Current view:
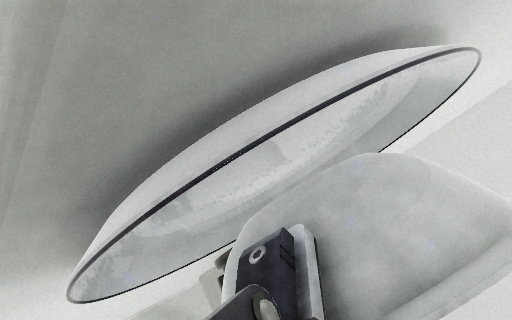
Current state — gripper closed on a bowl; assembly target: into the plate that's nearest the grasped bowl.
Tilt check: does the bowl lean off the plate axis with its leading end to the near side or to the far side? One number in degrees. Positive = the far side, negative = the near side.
1

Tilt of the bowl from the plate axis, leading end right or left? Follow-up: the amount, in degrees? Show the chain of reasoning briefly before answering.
Leading end at (306, 192)
30 mm back along its center line: (344, 255)
If it were straight, that would be at (345, 255)
The difference has a component of 0.8 px left
At about 2.48 px/mm, that's 0.8 / 2.48 = 0.3 mm
Its rear end leans asin(0.3 / 30) = 1° that way, so its leading end points right
So: right, 1°

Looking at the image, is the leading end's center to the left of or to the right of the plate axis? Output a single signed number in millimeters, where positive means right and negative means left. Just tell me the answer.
9.4

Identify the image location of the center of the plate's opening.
(281, 192)

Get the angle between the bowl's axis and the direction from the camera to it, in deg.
83°

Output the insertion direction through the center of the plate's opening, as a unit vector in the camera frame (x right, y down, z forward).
[-0.50, -0.84, 0.23]

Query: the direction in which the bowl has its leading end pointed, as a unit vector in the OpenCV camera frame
[-0.49, -0.84, 0.24]

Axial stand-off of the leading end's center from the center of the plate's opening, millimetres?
7.5 mm

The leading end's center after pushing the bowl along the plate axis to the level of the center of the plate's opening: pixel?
(297, 176)

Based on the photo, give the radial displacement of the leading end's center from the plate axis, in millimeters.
18.8 mm
